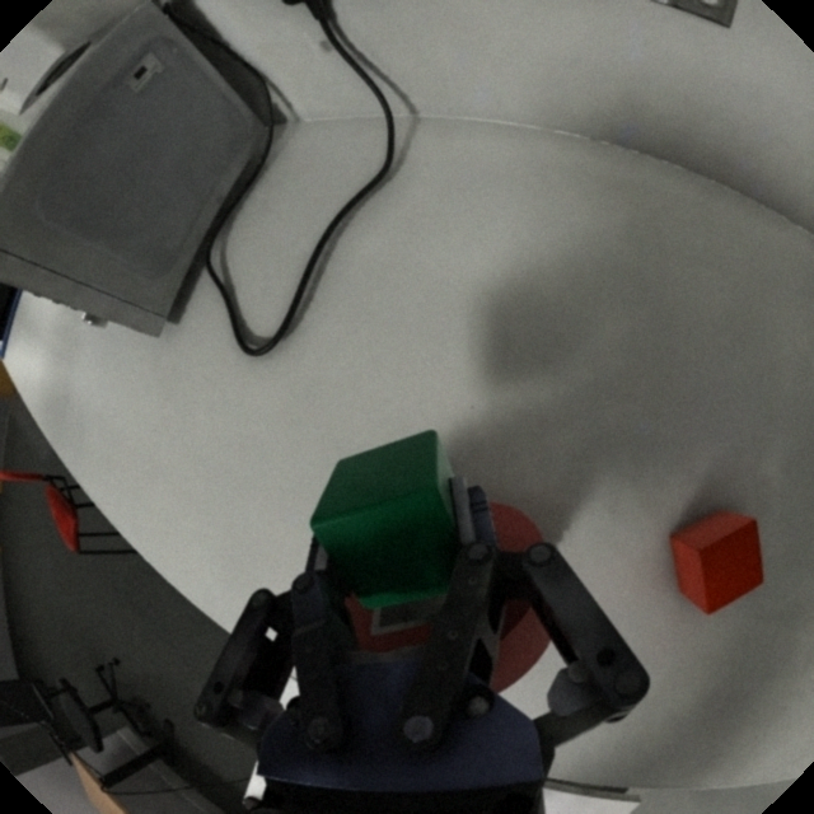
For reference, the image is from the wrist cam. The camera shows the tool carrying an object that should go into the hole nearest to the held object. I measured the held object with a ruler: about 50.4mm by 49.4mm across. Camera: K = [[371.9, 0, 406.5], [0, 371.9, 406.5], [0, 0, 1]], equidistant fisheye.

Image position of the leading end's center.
(421, 560)

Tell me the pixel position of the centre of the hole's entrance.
(430, 575)

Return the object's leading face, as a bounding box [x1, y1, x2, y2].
[365, 514, 478, 611]

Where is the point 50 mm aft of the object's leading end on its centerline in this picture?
(377, 472)

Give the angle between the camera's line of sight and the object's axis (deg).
50°

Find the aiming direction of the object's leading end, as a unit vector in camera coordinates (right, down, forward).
[0.37, 0.88, 0.29]

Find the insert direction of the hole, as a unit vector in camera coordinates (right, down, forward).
[0.44, 0.85, 0.29]

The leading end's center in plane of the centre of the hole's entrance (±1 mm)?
No

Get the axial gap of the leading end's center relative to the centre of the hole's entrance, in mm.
13.8 mm

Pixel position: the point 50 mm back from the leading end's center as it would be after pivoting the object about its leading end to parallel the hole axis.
(368, 475)

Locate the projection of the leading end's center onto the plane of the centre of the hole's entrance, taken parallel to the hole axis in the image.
(433, 579)

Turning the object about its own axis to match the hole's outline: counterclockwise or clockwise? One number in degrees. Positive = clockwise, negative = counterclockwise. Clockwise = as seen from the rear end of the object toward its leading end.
0

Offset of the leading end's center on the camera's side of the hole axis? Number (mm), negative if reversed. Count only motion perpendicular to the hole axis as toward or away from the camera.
+3.8

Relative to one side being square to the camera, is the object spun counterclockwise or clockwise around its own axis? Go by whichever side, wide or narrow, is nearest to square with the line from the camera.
Clockwise

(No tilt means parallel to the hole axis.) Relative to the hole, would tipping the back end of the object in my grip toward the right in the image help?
No

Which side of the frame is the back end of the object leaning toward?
Right
